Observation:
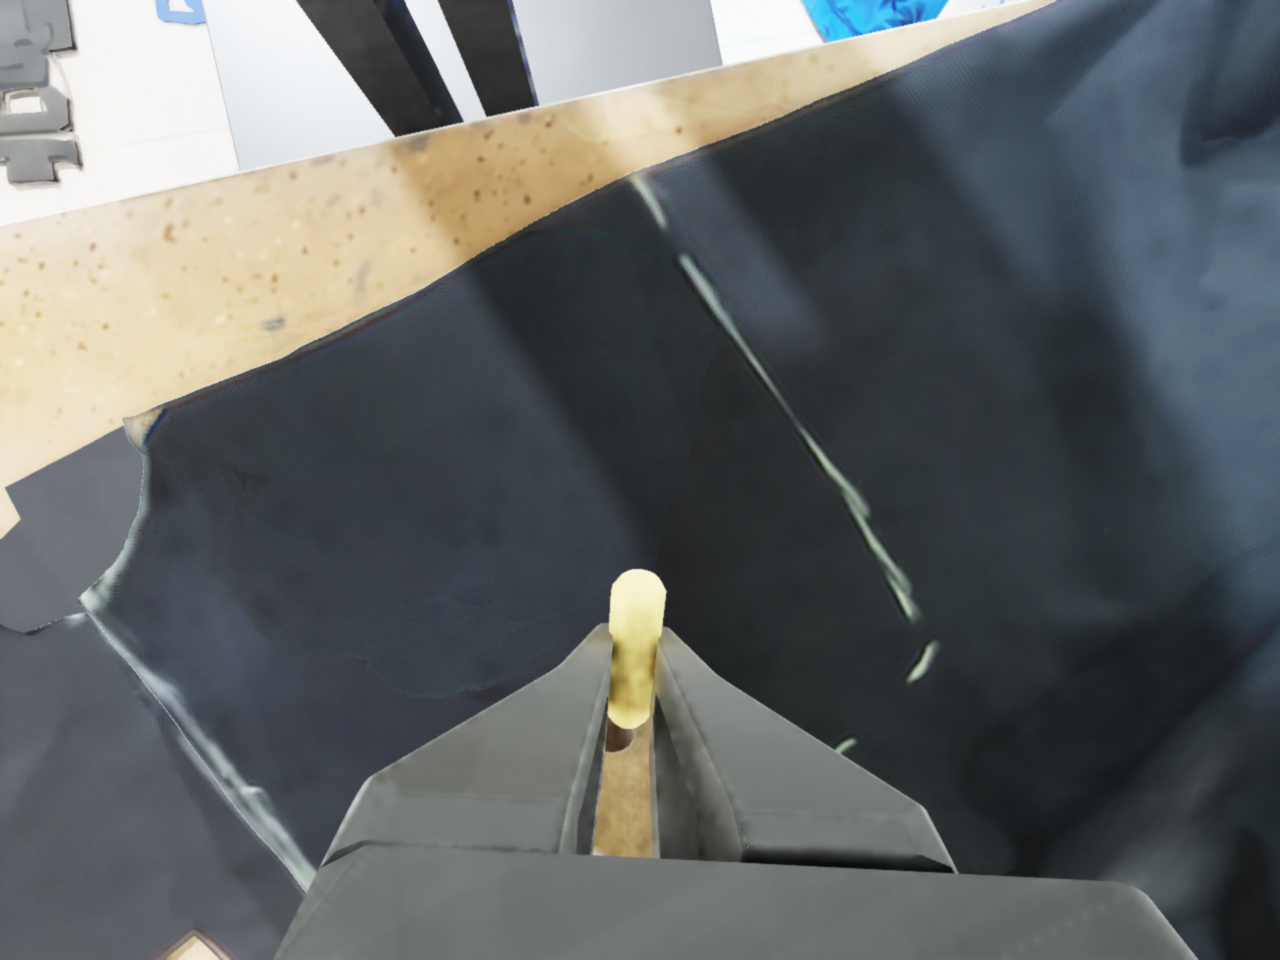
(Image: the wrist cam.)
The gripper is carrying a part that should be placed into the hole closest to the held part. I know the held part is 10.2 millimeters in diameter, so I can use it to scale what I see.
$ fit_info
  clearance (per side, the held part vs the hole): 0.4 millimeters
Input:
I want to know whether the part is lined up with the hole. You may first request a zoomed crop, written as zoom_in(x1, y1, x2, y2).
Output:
zoom_in(520, 580, 840, 900)
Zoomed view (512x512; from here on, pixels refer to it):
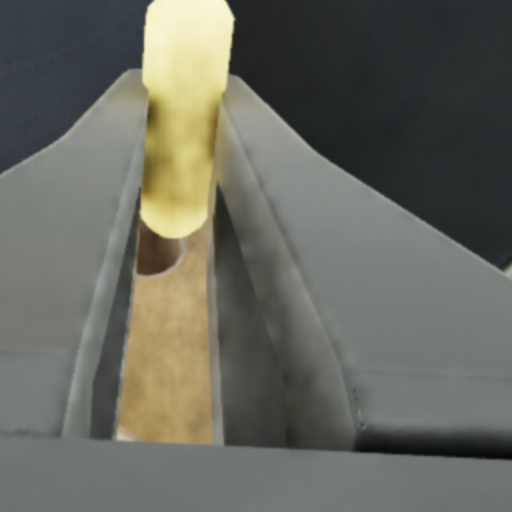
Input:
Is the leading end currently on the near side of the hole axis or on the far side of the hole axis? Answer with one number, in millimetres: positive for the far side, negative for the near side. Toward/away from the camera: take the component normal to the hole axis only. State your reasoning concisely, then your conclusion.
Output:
Leading end at [172, 219], hole at [146, 242]
Gap along the axis ≈ 14.6 mm
Pushed straight in, it lands at [168, 284]
Its miss has a component of 41.2 px to the near side
Scale that way ≈ 6.06 px/mm
Offset = 41.2 / 6.06 = 6.8 mm
=> -6.8
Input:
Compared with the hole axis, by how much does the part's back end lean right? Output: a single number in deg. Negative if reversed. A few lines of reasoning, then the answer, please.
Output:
Leading end at [172, 219]
30 mm back along its center line: [186, 57]
If it were straight, that would be at [183, 58]
The difference has a component of 3.1 px right
At about 8.29 px/mm, that's 3.1 / 8.29 = 0.4 mm
Its back end leans asin(0.4 / 30) = 1° that way, so its leading end points left
=> 1
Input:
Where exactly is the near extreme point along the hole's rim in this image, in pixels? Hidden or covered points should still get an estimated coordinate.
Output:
[144, 275]
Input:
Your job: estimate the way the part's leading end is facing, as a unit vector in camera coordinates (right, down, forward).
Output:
[-0.07, 0.85, 0.52]
